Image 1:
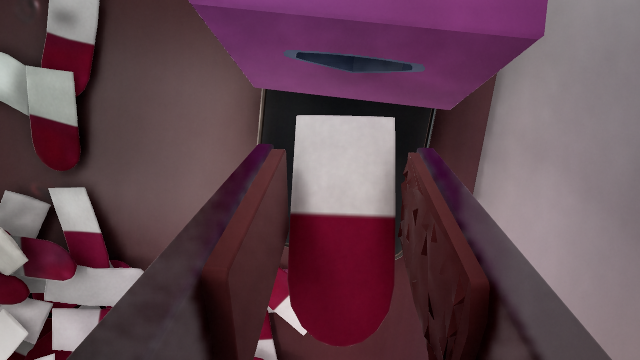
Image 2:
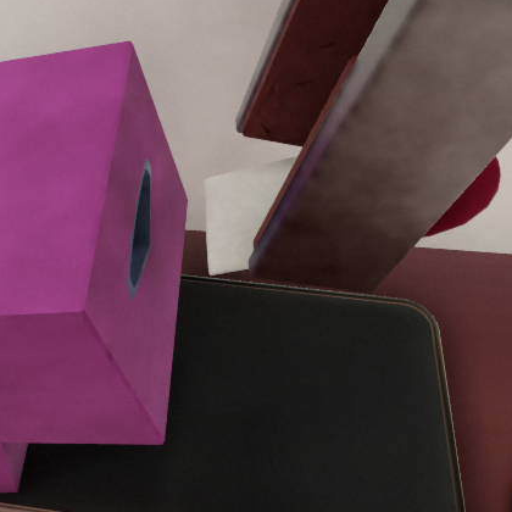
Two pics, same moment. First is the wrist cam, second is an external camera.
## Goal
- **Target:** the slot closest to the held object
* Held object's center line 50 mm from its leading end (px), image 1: (339, 329)
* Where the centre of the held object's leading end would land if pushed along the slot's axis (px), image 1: (352, 64)
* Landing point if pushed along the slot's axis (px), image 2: (143, 231)
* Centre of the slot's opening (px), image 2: (143, 230)
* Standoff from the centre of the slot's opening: 13 mm
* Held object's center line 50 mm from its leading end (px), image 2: (479, 170)
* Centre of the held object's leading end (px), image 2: (208, 226)
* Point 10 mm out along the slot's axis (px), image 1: (348, 104)
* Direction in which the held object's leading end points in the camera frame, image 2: [-0.93, 0.20, 0.31]
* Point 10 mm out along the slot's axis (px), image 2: (190, 226)
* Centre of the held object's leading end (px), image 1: (345, 117)
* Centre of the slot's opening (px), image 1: (353, 64)
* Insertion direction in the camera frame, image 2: [-0.95, 0.08, 0.31]
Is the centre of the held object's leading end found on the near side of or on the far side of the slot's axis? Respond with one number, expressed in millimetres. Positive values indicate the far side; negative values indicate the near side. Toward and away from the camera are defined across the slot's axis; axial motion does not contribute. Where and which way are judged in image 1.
0
